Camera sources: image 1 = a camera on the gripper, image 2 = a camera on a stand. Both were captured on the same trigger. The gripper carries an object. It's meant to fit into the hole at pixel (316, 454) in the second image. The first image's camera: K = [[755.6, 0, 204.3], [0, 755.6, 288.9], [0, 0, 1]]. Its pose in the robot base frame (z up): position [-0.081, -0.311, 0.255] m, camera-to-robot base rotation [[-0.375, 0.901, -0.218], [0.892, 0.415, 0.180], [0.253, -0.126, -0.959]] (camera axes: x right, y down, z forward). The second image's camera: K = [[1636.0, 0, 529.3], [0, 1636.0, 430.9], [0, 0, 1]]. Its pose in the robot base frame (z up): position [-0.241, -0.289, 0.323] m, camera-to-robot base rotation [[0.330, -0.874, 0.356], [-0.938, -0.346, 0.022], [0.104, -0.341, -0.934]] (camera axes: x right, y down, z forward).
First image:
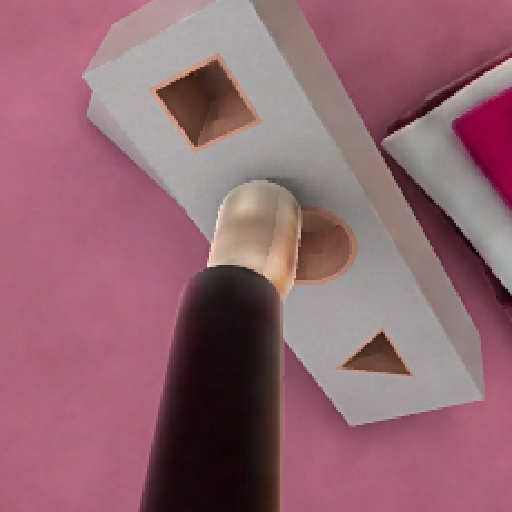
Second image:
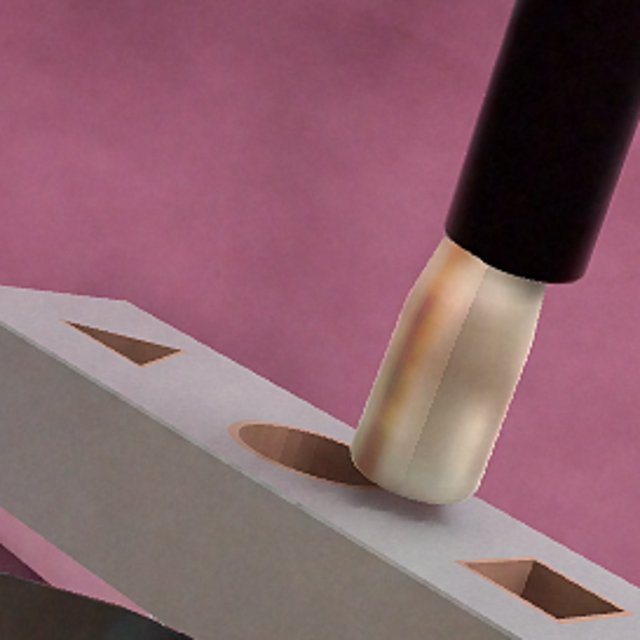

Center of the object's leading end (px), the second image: (412, 473)
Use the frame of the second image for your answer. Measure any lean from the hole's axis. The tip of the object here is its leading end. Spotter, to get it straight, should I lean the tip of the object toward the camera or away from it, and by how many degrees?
Toward the camera, 13°
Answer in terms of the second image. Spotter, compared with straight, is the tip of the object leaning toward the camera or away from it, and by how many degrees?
Away from the camera, 13°
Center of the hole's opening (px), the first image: (302, 247)
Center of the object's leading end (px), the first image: (259, 215)
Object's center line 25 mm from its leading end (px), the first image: (256, 260)
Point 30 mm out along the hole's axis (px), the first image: (292, 319)
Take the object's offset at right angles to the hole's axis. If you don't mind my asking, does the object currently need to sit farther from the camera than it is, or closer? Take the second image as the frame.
farther
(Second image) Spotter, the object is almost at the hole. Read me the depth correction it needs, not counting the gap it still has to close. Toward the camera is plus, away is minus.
-9.7 mm
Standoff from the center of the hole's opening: 4.9 mm
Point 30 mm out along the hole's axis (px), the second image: (369, 297)
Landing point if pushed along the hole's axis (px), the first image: (261, 204)
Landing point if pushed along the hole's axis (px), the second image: (403, 499)
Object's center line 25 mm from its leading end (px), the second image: (455, 346)
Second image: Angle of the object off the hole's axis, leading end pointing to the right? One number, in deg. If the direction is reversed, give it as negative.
1
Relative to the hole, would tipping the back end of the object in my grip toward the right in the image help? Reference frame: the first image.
No
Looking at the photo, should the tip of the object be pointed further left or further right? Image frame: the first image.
It should be pointed further right.
